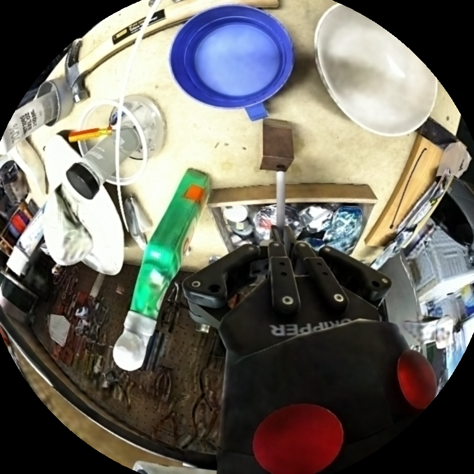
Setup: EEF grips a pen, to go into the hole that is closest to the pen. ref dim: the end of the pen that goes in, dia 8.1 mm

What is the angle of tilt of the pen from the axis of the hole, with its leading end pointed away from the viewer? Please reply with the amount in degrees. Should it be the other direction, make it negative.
-2
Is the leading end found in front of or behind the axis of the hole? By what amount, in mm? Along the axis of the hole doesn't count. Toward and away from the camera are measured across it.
Unclear from this view: somewhere between 11 mm in front and 0 mm. A closer look or another angle would help.
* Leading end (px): [280, 171]
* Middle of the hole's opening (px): [280, 166]
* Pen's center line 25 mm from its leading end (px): [280, 196]
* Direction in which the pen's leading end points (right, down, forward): [0.03, -1.00, -0.02]
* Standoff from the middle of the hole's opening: 7 mm
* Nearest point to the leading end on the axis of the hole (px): [280, 173]
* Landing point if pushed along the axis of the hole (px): [280, 164]
